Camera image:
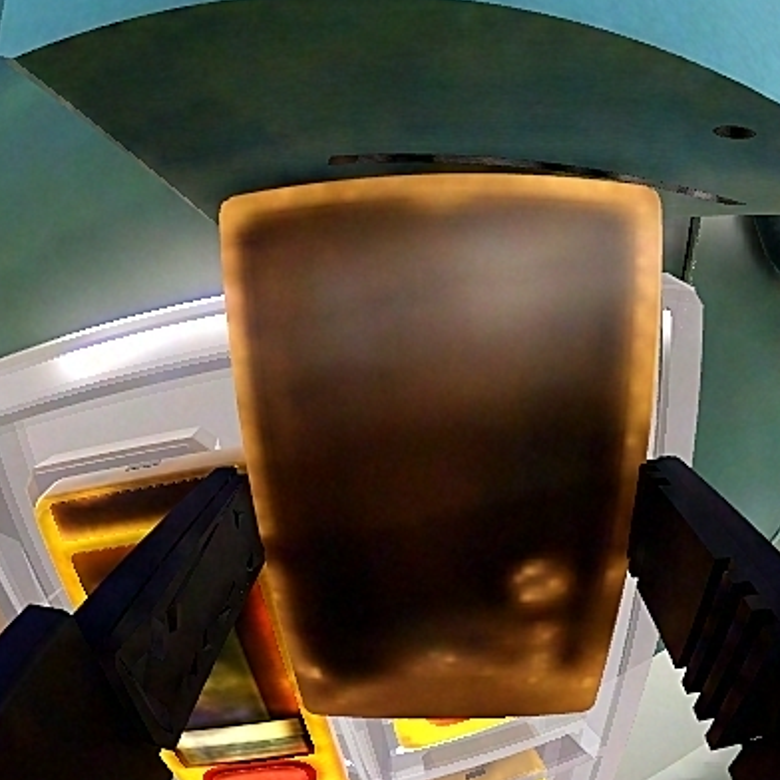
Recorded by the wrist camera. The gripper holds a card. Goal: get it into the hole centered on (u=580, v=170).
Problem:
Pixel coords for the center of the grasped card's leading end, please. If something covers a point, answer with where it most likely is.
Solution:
x=439, y=175
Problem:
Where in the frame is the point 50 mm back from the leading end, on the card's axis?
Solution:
x=448, y=550
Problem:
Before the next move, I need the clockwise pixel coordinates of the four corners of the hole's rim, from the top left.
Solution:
x=359, y=155, x=733, y=200, x=717, y=201, x=355, y=163
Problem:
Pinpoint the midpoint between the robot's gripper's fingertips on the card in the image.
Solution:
x=447, y=513
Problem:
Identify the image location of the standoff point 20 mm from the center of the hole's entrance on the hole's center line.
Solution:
x=584, y=319
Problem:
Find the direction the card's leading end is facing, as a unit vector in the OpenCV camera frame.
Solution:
[-0.03, -0.92, -0.39]
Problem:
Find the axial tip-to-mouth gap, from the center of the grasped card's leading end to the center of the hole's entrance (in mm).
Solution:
1.6 mm
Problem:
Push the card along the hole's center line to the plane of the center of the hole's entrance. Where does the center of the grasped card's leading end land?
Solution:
x=438, y=163
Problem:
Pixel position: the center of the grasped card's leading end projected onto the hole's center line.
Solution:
x=581, y=182
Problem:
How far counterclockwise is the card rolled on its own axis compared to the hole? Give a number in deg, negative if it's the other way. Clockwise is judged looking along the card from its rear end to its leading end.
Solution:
17
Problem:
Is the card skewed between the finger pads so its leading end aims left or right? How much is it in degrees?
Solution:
0°
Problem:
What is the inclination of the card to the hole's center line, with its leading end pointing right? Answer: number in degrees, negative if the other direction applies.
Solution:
1
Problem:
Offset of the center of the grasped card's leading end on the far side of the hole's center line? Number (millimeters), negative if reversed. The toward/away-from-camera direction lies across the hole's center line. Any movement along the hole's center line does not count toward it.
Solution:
-5.9
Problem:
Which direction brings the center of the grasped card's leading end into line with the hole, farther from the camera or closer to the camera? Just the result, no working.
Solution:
farther
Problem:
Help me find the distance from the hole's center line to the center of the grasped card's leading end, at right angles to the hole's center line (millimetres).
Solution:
18.4 mm
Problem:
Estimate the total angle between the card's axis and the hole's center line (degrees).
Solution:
1°
